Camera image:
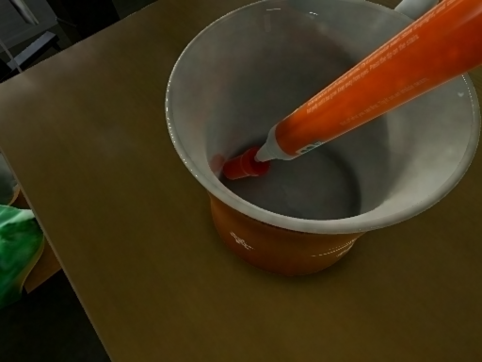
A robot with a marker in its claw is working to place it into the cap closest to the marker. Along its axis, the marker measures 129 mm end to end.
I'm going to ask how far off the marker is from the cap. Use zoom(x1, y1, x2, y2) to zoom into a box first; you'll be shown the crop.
zoom(220, 90, 320, 190)
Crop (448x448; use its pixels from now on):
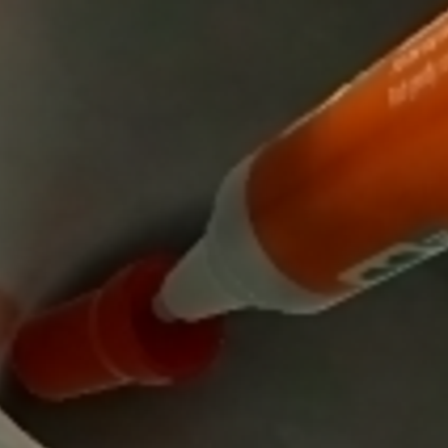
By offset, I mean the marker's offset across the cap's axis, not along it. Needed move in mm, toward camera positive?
-2.0 mm
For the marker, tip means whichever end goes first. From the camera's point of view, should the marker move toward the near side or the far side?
Toward the far side.
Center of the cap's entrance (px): (173, 316)
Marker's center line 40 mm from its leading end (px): (386, 172)
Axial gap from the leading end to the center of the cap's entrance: 1.0 mm
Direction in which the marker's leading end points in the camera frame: [-0.43, 0.23, 0.87]
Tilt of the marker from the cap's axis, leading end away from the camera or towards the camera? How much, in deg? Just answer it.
Away, 7°
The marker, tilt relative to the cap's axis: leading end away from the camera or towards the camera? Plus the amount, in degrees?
Away, 7°
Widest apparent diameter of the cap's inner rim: 107 px
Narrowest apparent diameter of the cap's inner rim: 82 px
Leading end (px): (163, 308)
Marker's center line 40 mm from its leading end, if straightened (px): (440, 219)
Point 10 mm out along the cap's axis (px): (229, 299)
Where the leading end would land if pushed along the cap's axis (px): (158, 310)
